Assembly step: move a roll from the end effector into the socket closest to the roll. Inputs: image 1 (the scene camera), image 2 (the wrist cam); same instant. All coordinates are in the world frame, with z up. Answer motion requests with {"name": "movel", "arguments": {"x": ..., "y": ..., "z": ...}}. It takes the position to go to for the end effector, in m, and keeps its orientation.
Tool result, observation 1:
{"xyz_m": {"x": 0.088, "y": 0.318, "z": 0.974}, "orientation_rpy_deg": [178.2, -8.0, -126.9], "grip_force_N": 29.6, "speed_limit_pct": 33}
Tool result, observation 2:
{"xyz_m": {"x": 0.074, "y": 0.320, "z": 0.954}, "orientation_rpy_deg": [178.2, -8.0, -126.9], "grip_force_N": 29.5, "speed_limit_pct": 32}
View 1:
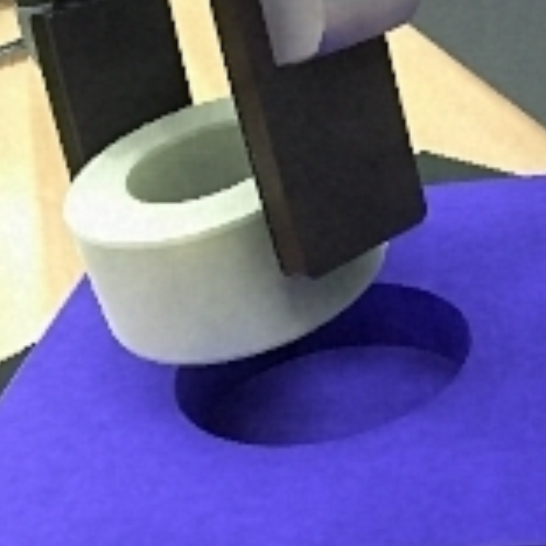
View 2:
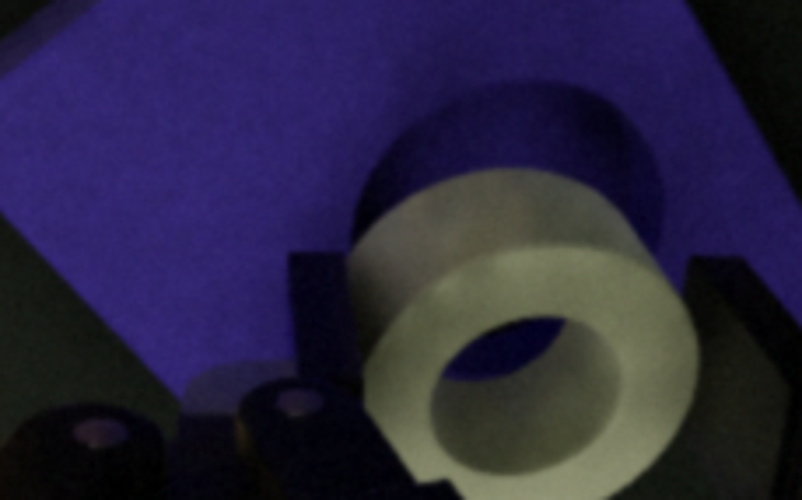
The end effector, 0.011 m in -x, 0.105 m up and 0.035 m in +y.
{"name": "movel", "arguments": {"x": 0.063, "y": 0.355, "z": 1.059}}
